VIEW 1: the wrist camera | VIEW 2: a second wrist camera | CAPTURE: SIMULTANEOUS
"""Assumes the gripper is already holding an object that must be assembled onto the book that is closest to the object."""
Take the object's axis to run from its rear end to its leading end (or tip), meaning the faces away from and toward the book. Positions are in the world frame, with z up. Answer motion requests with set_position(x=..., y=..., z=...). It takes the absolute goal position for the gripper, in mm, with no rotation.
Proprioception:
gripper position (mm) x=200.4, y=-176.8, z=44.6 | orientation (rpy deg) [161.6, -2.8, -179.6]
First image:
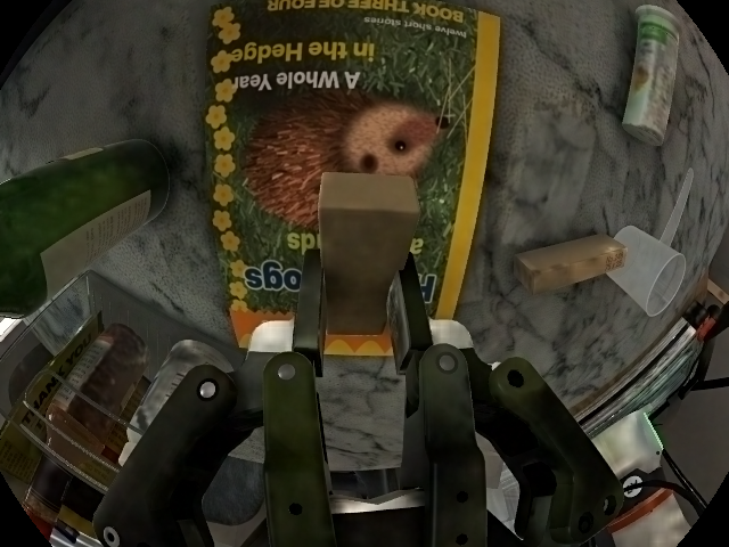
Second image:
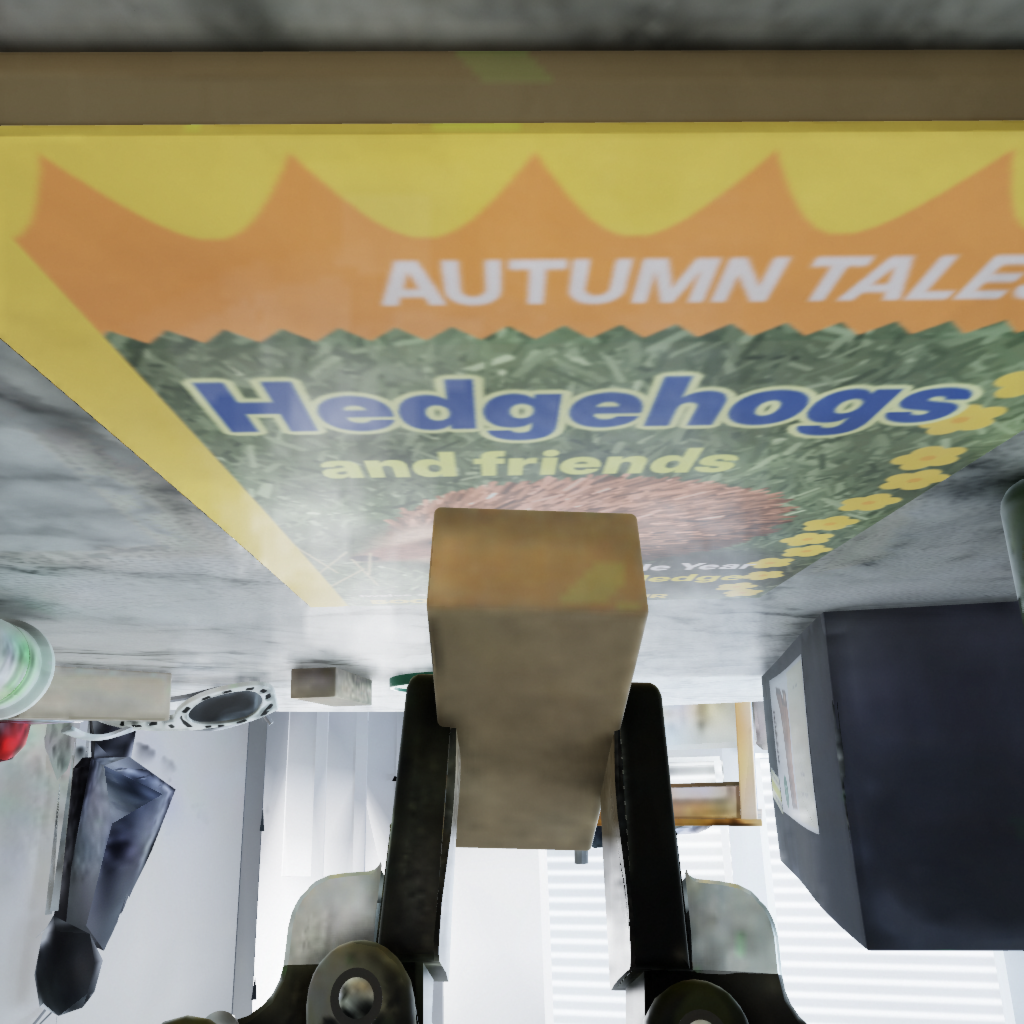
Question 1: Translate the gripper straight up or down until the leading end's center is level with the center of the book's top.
set_position(x=200.4, y=-176.8, z=14.6)
